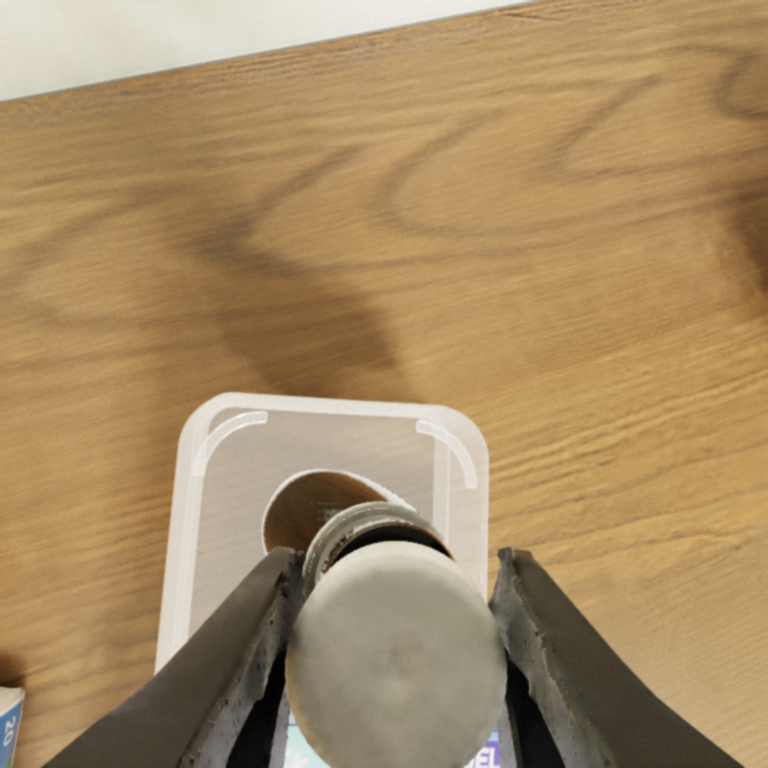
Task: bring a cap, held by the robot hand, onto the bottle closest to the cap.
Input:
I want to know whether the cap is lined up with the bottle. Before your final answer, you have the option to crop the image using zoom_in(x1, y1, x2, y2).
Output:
zoom_in(160, 388, 540, 768)
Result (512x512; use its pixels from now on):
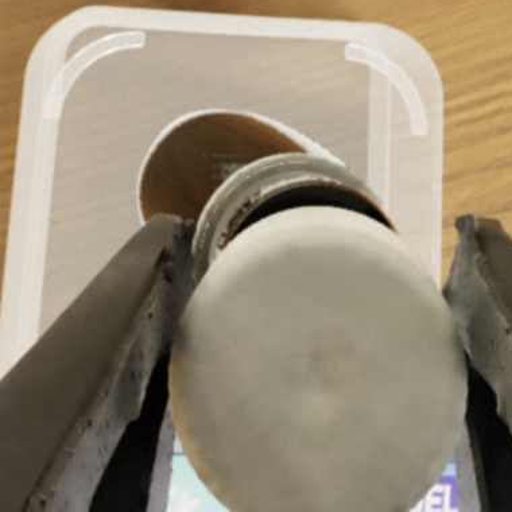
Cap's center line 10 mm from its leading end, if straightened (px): [335, 367]
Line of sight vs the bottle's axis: 16°
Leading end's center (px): [318, 339]

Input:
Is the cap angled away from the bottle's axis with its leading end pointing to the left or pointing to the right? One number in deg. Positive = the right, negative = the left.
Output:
11

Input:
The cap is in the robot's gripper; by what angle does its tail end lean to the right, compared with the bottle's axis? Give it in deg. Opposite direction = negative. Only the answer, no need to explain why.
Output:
-11
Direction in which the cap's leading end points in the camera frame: [0.03, 0.15, 0.99]
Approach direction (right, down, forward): [-0.16, 0.14, 0.98]

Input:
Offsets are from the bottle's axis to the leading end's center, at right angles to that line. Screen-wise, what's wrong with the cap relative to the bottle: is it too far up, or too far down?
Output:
It's too far down on the screen.

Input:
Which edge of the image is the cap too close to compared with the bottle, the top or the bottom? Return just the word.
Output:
bottom
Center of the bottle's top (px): [314, 282]

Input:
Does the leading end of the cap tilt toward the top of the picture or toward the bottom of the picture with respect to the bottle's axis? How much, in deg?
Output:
1° down
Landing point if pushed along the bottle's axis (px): [309, 324]

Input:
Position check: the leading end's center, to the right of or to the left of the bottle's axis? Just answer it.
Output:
Left

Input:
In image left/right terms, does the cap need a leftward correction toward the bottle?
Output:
No
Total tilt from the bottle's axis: 11°
